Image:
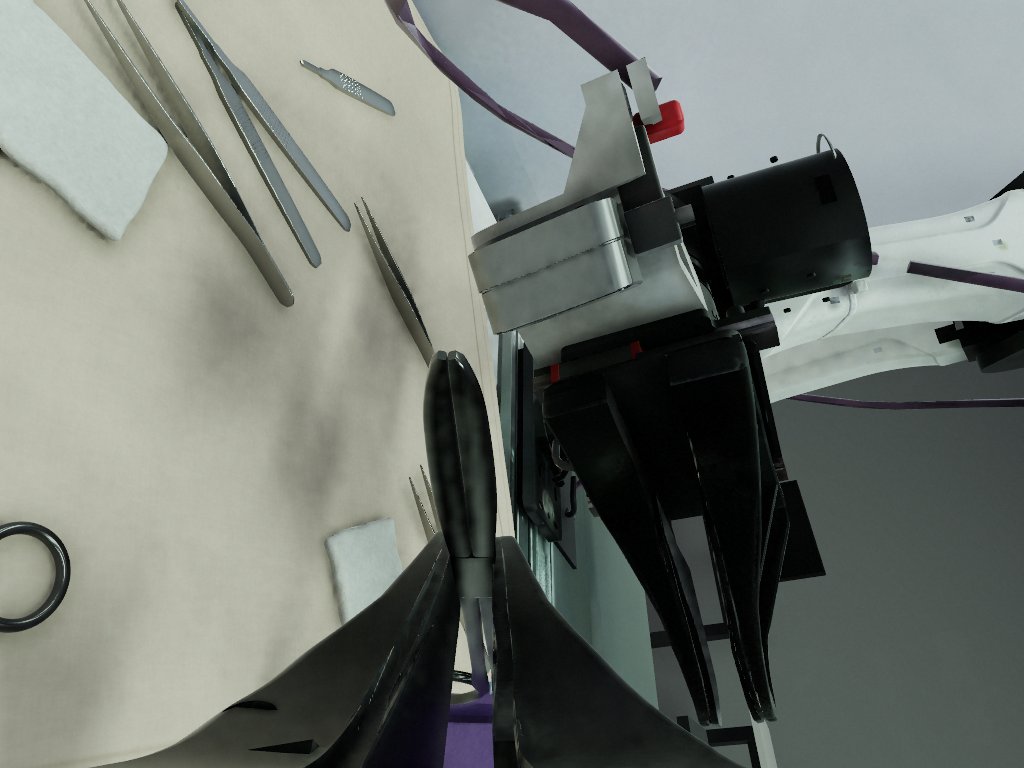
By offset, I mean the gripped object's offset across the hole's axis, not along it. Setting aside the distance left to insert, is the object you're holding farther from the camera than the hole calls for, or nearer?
Nearer

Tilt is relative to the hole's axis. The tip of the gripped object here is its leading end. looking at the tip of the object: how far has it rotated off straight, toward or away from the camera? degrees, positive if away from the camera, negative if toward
+3°

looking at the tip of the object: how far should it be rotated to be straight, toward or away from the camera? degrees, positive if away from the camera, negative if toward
-3°

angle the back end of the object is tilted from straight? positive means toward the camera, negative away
+3°
